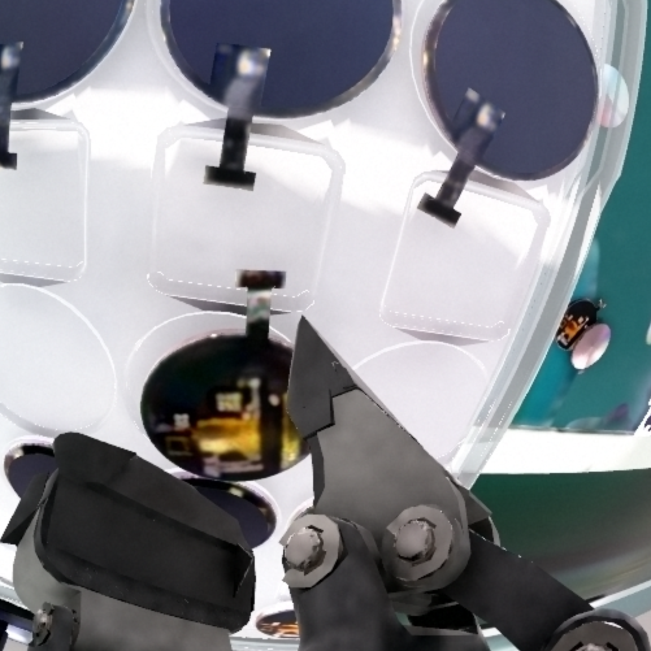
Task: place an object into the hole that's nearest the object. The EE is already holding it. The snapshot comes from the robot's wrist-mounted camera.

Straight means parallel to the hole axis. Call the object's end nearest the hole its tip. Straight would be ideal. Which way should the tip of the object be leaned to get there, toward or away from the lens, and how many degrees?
Toward the lens, 1.5°

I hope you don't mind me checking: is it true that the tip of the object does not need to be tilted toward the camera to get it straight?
No

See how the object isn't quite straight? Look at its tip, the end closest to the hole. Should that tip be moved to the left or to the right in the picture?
Right

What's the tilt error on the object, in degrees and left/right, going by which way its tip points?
3.9° left

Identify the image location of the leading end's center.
[235, 410]

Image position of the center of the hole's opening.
[217, 402]

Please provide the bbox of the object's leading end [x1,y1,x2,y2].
[142, 326, 328, 474]

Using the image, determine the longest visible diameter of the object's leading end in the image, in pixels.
187 px

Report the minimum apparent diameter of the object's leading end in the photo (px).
147 px

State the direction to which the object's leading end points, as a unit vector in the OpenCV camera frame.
[-0.07, -0.44, 0.89]

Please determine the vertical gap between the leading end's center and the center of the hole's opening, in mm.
3.2 mm

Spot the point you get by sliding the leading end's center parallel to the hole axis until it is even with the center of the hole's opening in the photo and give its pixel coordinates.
[236, 402]
